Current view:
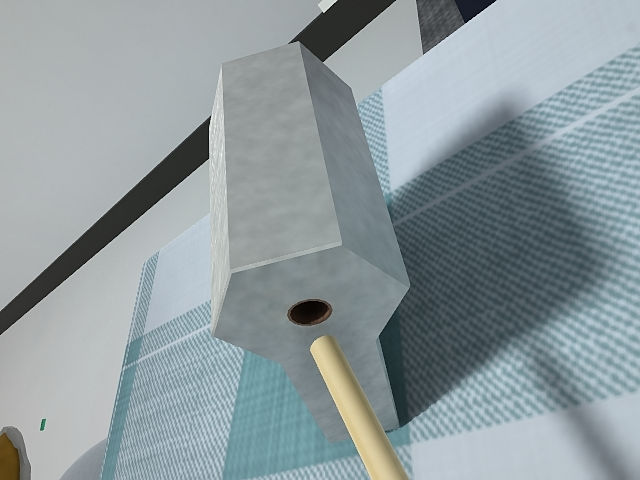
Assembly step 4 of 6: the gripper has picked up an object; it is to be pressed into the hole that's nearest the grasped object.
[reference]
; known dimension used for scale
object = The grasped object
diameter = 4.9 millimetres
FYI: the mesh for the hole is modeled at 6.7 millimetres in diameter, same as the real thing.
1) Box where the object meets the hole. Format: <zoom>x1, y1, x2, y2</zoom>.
<zoom>190, 240, 410, 460</zoom>
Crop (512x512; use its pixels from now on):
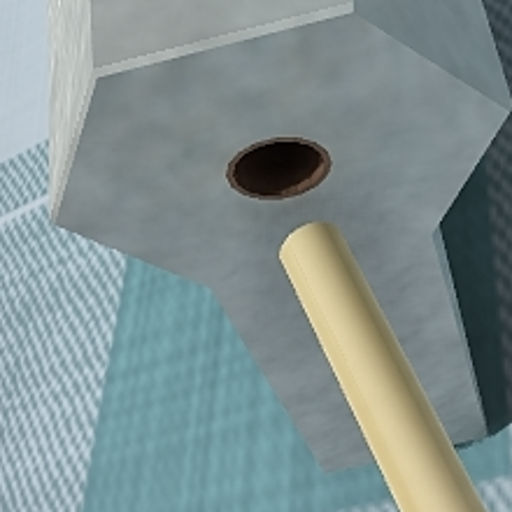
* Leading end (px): x=307, y=239
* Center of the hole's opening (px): x=279, y=169
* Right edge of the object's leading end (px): x=338, y=227
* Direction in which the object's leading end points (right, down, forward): [-0.38, -0.64, 0.67]
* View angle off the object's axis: 57.2°
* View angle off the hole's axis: 55.2°
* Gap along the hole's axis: 3.0 mm
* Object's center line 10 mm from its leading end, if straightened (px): x=327, y=361
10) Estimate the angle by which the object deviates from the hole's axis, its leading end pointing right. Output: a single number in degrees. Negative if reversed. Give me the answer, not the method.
-14.8
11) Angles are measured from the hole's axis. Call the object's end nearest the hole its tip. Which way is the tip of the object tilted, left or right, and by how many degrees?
Left, 14.8 degrees
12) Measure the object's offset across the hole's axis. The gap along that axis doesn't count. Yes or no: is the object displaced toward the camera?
No
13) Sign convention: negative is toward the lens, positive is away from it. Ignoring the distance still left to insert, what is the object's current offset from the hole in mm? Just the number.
5.4
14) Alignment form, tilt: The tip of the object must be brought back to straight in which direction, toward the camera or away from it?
The tip must be brought back 2.5° toward the camera.
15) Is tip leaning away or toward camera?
away
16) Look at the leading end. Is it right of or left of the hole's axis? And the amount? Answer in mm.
Right, 1.3 mm
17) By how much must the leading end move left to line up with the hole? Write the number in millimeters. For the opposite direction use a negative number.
1.3
